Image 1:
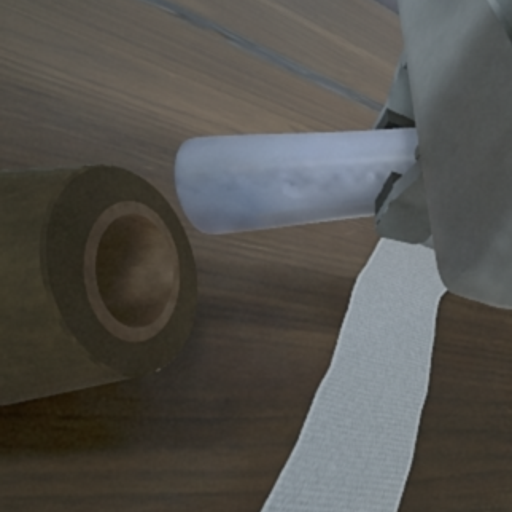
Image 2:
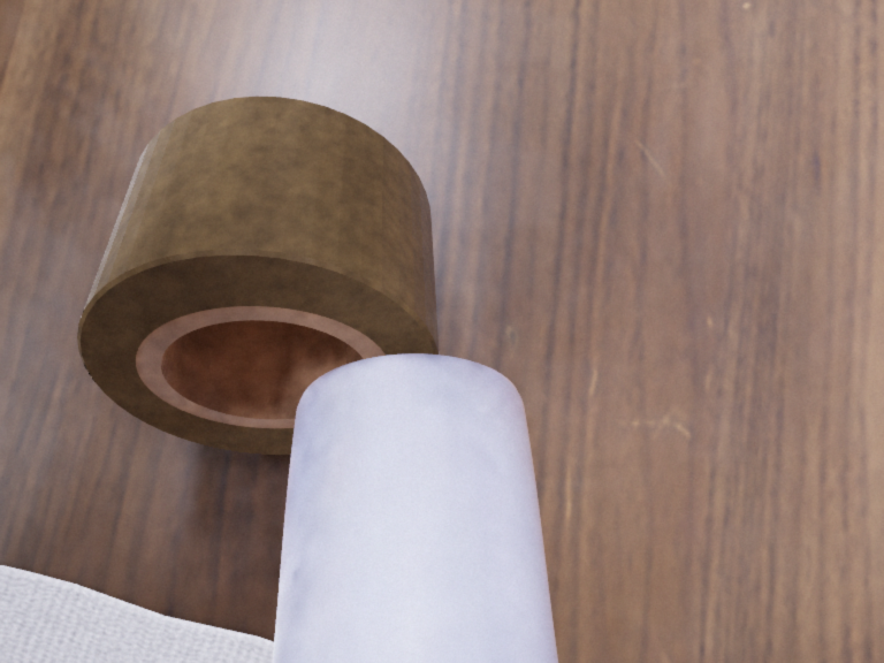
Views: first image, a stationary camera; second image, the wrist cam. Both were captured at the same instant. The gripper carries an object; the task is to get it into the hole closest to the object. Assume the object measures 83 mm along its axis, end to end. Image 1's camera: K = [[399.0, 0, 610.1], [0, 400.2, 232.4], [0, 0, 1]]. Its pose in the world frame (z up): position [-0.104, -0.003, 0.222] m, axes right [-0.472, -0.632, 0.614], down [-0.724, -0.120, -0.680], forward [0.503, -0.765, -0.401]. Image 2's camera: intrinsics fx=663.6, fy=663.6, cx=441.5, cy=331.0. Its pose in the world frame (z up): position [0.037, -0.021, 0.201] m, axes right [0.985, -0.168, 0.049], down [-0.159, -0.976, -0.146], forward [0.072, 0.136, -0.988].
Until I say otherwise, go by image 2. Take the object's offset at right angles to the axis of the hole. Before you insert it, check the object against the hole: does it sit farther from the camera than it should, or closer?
Closer
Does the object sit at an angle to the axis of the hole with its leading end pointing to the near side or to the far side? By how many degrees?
0.4° to the far side
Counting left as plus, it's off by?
-24.0 mm
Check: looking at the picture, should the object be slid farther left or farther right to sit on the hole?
Farther left
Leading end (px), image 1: [201, 186]
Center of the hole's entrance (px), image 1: [139, 269]
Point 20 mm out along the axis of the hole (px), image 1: [226, 258]
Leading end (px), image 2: [411, 406]
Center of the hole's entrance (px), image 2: [267, 374]
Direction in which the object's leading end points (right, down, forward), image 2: [-0.05, -0.78, 0.62]
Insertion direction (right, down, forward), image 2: [-0.05, -0.79, 0.61]
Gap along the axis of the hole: 13.2 mm
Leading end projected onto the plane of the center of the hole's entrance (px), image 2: [409, 340]
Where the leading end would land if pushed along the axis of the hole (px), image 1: [147, 190]
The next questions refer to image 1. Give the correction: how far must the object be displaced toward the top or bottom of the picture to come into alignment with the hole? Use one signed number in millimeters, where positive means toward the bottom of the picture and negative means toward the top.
+23.6 mm
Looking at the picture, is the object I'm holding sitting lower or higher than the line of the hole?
higher
